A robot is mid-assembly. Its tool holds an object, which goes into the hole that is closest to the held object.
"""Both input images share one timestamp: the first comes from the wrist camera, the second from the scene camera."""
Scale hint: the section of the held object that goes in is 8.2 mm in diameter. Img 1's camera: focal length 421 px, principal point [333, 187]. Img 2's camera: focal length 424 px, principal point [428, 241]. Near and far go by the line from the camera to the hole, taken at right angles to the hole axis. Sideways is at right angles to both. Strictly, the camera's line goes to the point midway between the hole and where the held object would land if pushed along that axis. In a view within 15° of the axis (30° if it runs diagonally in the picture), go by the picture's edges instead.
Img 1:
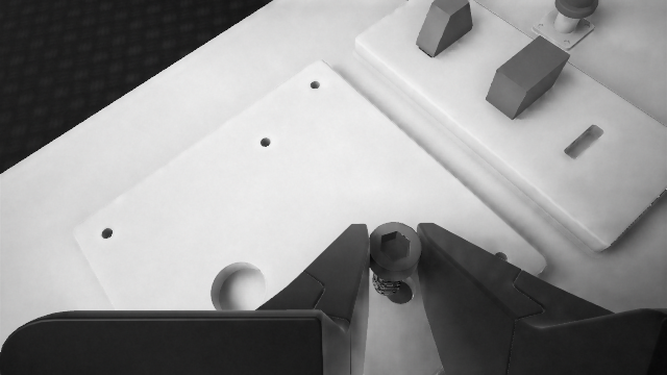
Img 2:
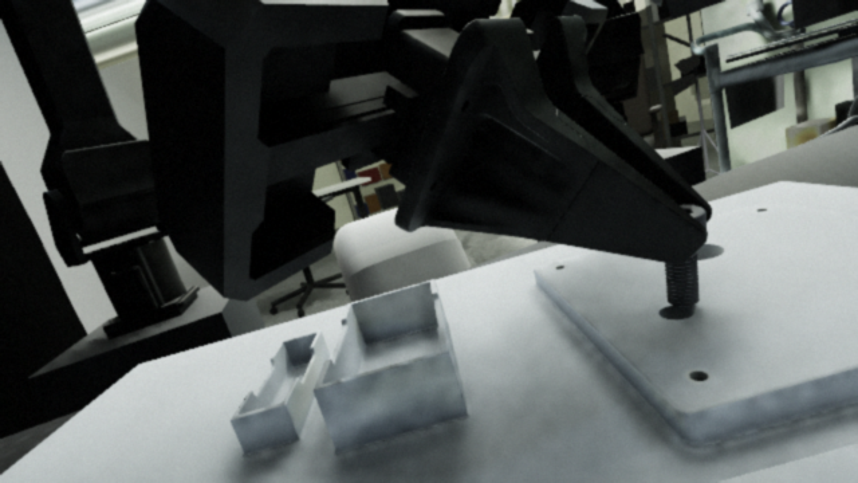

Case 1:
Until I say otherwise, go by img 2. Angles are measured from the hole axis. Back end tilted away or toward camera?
toward
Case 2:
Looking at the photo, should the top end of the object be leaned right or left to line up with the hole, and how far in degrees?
Left, 4°
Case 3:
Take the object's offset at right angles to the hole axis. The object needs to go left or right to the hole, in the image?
Left
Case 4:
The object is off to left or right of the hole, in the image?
Right
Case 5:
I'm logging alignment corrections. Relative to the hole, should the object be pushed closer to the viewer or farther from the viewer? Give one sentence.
It should be pushed closer to the viewer.
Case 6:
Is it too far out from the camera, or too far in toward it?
Too far out from the camera, 3.6 mm.
